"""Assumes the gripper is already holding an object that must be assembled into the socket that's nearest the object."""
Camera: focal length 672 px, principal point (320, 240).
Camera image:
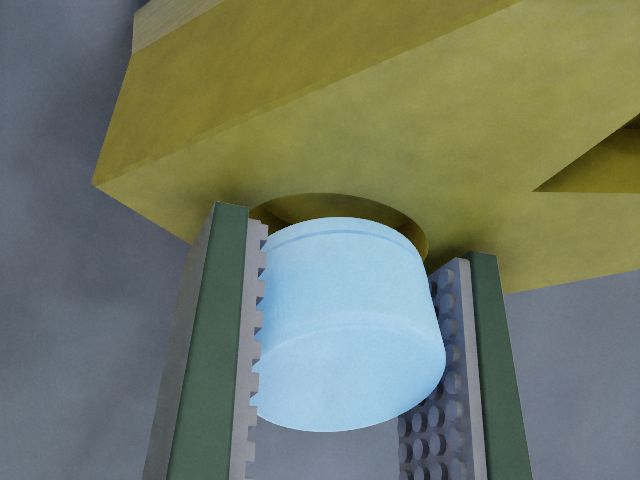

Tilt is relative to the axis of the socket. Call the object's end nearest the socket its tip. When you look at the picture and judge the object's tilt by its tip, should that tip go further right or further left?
The tip should go further right.
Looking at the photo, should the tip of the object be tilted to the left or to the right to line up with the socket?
To the right.
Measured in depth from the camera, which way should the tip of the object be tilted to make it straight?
Toward the camera
